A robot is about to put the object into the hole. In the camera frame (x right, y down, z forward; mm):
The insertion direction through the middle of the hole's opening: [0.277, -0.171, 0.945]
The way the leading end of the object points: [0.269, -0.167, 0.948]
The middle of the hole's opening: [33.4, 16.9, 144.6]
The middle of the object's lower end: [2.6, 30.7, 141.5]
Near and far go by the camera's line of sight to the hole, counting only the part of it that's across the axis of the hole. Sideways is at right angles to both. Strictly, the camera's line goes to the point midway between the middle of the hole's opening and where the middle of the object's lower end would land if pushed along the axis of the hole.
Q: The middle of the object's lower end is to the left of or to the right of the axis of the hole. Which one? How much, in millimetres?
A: left, 21 mm
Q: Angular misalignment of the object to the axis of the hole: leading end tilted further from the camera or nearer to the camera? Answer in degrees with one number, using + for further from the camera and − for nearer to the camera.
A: 0
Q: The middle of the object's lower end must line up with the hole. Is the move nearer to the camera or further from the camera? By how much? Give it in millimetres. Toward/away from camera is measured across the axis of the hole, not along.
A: nearer, 23 mm
